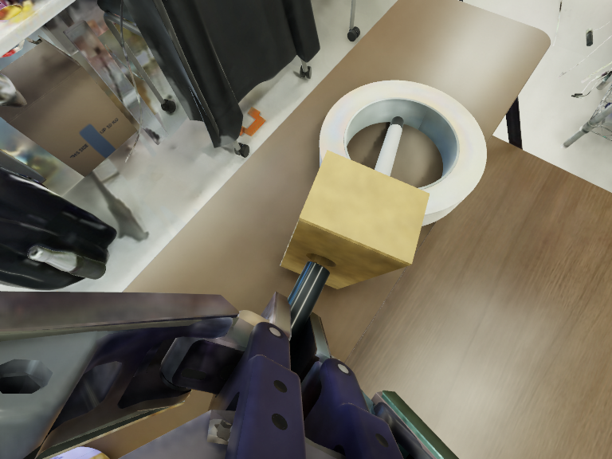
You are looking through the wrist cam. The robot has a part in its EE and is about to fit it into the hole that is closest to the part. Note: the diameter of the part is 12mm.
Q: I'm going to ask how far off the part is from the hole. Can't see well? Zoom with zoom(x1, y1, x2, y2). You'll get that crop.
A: zoom(250, 230, 370, 350)
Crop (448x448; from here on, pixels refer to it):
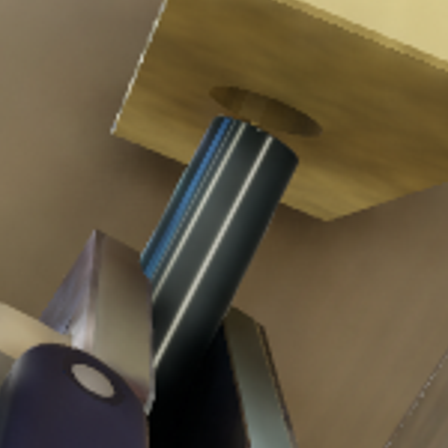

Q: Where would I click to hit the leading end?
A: (256, 139)

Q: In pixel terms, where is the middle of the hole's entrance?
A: (265, 111)

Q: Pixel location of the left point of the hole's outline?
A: (208, 90)

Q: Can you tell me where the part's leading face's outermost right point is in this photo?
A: (299, 161)

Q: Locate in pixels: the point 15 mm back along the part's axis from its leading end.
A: (201, 248)

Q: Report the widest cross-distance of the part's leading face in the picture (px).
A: 97 px

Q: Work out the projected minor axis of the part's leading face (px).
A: 24 px

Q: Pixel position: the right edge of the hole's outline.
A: (322, 133)

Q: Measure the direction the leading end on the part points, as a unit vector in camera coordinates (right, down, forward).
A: [0.45, -0.83, 0.34]

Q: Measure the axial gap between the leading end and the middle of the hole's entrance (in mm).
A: 4 mm

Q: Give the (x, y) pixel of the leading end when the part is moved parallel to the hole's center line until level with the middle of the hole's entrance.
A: (266, 112)

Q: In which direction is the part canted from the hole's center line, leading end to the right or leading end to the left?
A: right

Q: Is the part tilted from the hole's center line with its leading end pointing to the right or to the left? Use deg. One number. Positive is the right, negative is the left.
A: 6

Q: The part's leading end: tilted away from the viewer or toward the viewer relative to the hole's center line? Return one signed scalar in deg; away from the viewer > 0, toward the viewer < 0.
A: 2

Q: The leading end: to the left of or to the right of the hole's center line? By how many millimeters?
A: 0 mm
